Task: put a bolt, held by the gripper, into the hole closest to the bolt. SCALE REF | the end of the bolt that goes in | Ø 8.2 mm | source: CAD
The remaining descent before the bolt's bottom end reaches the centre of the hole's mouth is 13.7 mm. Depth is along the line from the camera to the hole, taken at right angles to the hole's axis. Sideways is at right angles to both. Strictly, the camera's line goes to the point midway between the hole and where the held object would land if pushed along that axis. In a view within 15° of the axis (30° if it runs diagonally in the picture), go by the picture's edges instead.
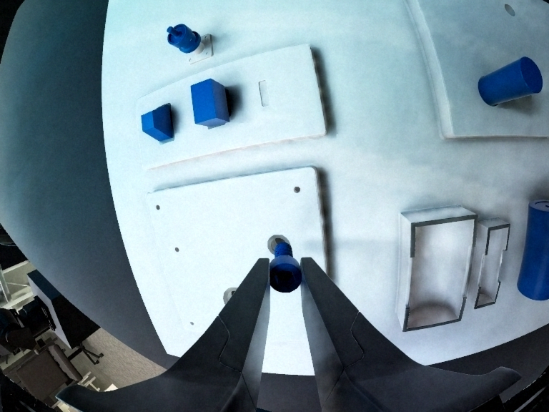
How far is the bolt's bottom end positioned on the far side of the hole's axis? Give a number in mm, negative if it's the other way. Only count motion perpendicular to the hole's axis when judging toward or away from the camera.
-5.5
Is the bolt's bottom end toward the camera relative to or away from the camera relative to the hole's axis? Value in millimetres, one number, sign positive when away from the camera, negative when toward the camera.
-5.5
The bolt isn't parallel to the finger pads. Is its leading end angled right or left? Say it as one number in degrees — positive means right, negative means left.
0.5
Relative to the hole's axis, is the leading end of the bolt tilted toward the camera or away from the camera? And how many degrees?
away, 6.4°
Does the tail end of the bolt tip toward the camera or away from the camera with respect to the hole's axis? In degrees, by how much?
toward, 6.4°
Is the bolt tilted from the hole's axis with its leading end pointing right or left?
left
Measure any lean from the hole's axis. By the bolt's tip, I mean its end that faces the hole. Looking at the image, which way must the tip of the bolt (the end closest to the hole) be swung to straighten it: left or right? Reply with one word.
right
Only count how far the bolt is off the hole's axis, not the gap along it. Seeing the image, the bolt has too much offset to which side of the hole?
The right
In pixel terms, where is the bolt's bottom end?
(283, 249)
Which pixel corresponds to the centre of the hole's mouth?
(278, 245)
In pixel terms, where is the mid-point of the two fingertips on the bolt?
(281, 267)
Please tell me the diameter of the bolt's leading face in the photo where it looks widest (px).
17 px
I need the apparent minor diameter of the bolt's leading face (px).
16 px
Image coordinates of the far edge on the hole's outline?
(275, 252)
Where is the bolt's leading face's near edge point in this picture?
(287, 242)
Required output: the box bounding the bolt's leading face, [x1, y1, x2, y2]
[274, 241, 291, 257]
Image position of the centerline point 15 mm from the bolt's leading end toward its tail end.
(284, 263)
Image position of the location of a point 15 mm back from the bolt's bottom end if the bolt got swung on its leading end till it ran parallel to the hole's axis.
(276, 263)
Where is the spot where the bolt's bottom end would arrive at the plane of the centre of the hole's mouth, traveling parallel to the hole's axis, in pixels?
(288, 240)
